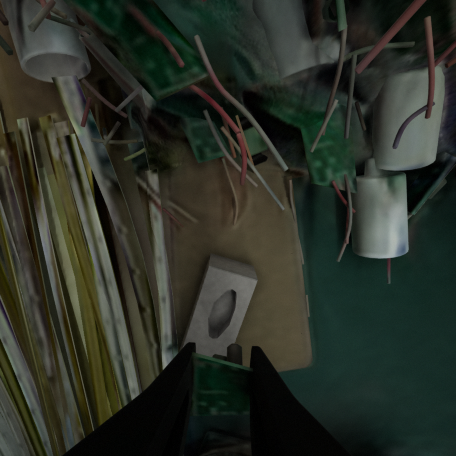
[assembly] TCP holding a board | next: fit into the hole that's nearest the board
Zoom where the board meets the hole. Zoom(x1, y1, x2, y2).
zoom(130, 240, 330, 440)
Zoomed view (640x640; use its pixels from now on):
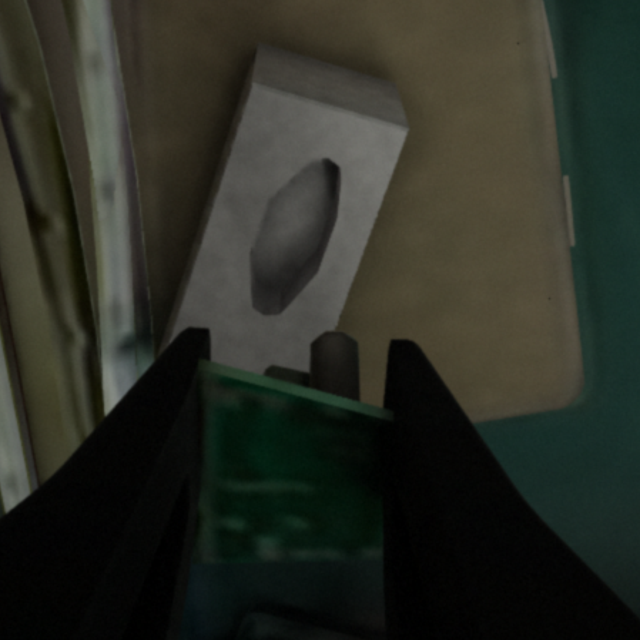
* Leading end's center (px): [295, 395]
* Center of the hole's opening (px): [292, 237]
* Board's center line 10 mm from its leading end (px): [295, 477]
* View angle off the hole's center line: 31°
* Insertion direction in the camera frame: [-0.02, -0.22, 0.98]
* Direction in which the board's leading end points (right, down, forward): [-0.03, -0.51, 0.86]
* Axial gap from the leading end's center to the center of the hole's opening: 37.7 mm
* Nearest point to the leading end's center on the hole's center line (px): [290, 398]
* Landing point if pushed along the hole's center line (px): [296, 236]

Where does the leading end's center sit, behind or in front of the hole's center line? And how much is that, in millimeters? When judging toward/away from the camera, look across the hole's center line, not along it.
In front, 0.3 mm

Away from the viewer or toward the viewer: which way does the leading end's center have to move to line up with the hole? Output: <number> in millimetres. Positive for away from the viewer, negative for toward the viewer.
0.3

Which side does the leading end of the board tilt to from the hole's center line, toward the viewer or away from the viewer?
Toward

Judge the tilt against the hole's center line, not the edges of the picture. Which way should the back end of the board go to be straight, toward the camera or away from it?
Toward the camera, by 18°.
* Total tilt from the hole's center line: 18°
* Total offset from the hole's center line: 0.7 mm
